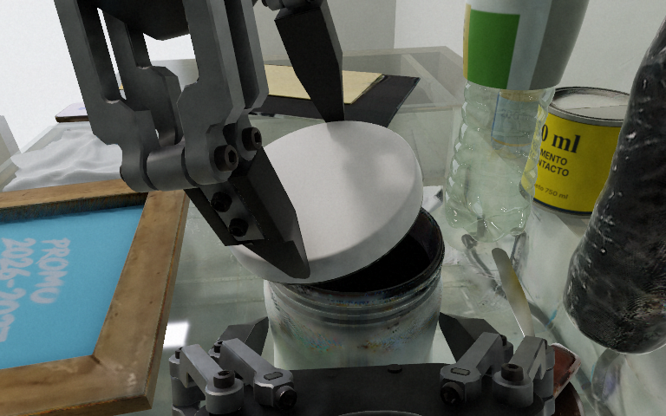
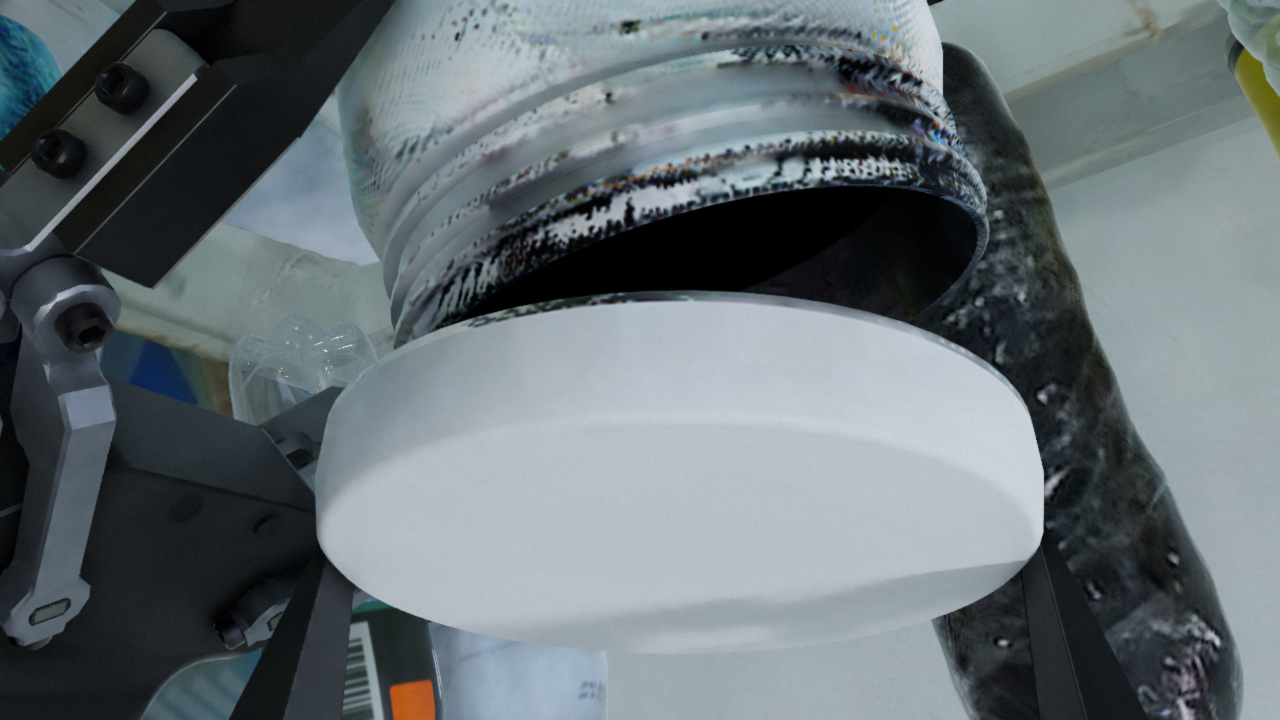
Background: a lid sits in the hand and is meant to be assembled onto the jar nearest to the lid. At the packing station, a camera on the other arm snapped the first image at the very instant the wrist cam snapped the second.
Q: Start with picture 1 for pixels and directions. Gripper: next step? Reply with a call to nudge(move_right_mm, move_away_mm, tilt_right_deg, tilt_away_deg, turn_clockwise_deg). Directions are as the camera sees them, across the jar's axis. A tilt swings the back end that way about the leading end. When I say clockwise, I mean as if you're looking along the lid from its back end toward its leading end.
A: nudge(13.4, 6.7, 14, 11, 0)
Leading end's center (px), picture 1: (322,201)
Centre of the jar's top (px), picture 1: (352,231)
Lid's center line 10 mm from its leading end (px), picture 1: (315,184)
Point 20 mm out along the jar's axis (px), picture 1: (352,195)
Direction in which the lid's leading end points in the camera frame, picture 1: [0.26, 0.69, 0.67]
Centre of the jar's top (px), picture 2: (701,335)
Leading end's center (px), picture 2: (675,475)
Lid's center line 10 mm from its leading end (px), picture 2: (675,550)
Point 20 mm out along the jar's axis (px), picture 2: (739,465)
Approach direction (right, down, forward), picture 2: [-0.24, -0.92, 0.31]
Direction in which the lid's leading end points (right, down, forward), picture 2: [0.01, -0.87, 0.49]
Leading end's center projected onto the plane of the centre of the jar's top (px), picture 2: (634,324)
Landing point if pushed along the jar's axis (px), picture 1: (324,240)
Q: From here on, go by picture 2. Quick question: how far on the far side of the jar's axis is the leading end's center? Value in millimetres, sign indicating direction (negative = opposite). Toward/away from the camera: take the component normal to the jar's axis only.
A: -12.3
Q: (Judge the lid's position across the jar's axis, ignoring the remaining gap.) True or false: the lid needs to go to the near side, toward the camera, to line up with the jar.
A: False
